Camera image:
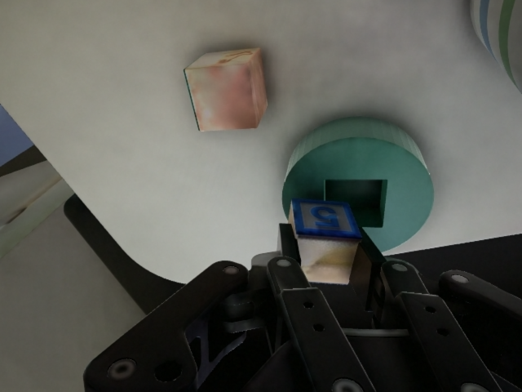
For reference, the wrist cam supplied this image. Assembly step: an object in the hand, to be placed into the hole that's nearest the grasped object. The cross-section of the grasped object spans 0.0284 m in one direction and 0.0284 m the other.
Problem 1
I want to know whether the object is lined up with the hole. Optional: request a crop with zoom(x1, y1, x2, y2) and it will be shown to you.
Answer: zoom(230, 160, 440, 370)
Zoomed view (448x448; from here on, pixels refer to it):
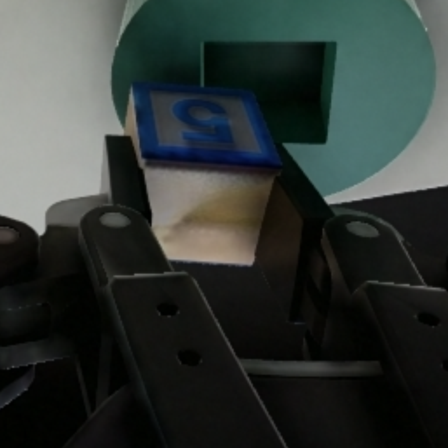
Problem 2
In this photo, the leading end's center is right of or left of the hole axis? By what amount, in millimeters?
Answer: left, 19.2 mm
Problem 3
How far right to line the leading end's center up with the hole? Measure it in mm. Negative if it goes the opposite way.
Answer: +19.2
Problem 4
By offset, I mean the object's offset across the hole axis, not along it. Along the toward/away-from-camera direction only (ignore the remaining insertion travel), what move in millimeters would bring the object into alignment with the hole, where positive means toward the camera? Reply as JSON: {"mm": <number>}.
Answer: {"mm": 7.7}
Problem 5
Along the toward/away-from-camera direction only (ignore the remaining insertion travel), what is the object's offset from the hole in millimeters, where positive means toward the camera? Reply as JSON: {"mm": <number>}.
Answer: {"mm": -7.7}
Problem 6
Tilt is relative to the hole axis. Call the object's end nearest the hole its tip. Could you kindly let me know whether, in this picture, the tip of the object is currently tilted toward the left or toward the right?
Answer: The tip is tilted toward the left.
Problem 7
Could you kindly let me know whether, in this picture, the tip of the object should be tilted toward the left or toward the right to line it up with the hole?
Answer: The tip should be tilted toward the right.
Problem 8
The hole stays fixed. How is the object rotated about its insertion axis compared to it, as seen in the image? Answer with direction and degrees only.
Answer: clockwise 12 degrees
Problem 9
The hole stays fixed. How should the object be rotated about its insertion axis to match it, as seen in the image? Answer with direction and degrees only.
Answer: counterclockwise 12 degrees
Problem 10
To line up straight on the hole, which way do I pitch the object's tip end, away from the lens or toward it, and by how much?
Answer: Toward the lens, 4°
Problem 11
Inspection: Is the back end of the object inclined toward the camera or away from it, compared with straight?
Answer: The back end is inclined 4° toward the camera.
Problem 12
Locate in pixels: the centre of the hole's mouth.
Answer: [265, 94]
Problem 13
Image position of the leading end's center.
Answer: [182, 134]
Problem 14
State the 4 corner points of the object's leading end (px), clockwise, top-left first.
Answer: [131, 79], [253, 89], [228, 184], [116, 176]
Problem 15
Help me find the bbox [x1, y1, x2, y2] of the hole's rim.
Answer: [200, 41, 337, 144]
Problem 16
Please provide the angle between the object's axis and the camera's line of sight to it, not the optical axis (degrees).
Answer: 37°
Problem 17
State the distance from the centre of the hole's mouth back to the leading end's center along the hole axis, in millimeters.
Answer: 6.6 mm
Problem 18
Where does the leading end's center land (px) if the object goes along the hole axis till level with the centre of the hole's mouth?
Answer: [183, 117]
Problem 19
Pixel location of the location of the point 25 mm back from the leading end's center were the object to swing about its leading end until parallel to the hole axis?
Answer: [175, 209]
